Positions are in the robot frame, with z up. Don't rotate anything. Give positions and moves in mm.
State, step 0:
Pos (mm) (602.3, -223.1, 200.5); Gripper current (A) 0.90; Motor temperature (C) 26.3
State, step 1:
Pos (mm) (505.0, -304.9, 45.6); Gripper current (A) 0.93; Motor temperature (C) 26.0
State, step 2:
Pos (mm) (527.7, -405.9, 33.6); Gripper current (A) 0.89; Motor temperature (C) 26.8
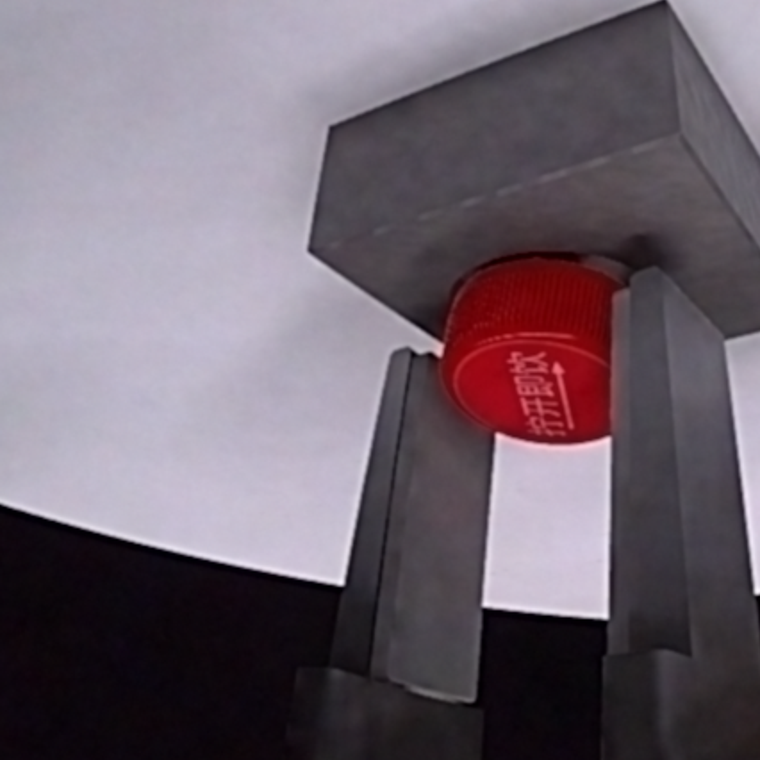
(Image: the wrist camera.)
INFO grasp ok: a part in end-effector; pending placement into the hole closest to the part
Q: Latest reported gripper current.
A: 0.89 A
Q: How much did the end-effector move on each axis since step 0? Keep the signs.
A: (-74.6, -182.8, -166.9)
